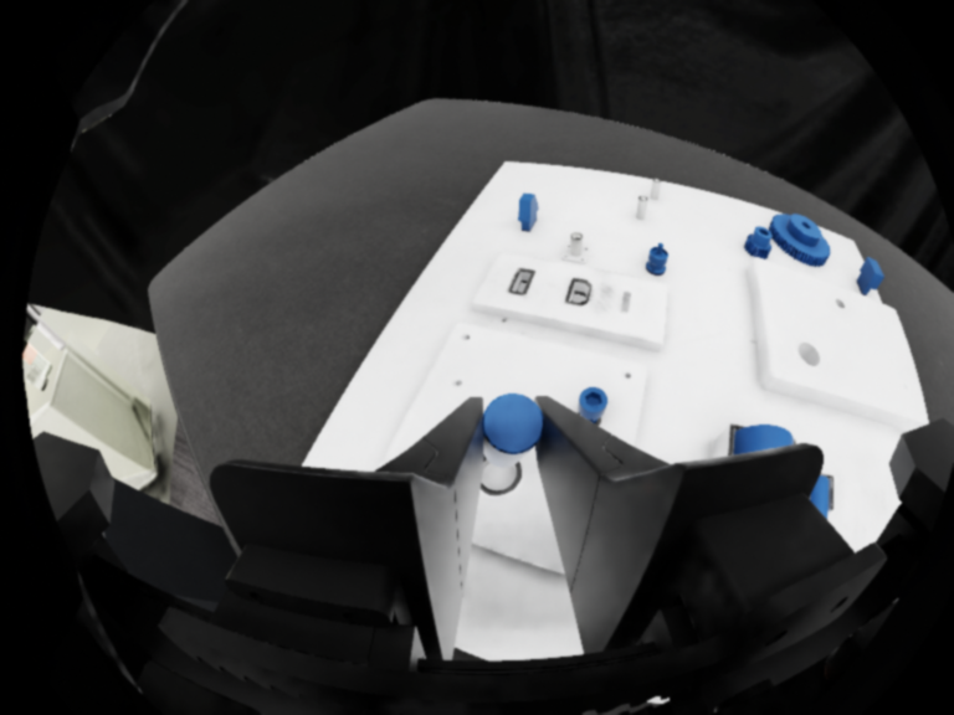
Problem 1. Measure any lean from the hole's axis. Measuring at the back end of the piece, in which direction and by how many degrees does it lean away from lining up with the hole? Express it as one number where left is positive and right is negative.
-4°

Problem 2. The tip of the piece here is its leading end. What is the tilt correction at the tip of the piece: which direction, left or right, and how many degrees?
Right, 4°

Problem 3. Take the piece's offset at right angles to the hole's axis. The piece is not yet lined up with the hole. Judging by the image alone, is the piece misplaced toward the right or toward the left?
Toward the right

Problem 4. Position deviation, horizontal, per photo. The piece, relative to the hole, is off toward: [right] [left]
Right

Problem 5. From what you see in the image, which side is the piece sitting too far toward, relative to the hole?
The right

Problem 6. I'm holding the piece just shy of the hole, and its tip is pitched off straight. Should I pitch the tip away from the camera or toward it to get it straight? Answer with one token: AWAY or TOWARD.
TOWARD

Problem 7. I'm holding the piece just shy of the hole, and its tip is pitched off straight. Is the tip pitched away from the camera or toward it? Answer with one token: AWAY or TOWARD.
AWAY
